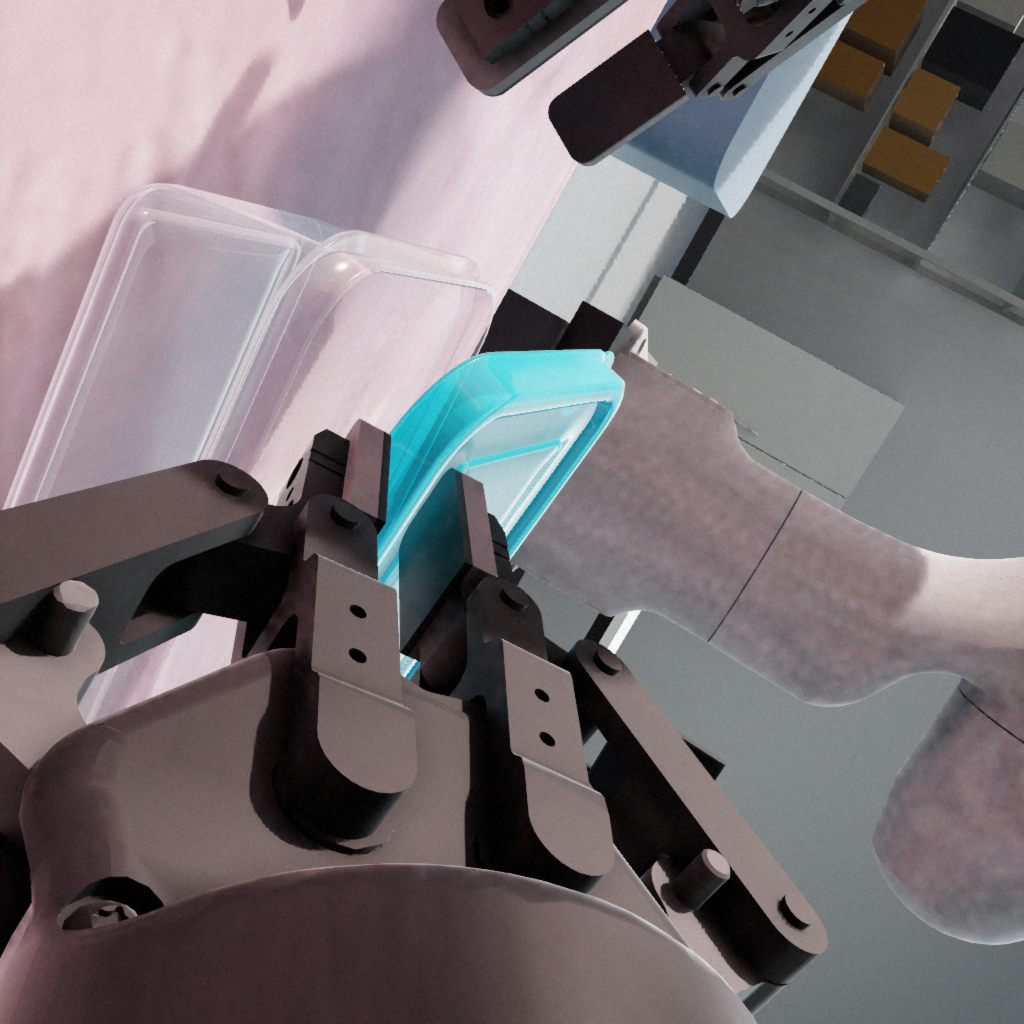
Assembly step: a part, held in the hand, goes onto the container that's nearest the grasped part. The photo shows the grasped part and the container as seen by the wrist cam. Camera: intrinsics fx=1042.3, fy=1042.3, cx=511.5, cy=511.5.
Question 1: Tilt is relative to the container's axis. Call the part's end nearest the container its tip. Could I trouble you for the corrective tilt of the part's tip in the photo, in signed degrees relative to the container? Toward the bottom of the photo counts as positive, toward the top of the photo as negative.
+9°
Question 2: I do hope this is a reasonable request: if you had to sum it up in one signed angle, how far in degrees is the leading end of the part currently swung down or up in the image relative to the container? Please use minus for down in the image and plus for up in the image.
+9°
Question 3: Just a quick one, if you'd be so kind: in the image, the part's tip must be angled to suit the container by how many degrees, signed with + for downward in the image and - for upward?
+9°
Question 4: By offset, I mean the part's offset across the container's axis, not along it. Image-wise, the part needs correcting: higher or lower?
Higher
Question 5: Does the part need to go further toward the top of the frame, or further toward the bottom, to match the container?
Further toward the top
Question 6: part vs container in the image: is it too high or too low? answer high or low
low
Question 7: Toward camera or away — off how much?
23.0 mm away from the camera.
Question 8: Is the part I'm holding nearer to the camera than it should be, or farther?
It's farther than it should be.
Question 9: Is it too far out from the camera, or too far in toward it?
Too far out from the camera, 23.0 mm.
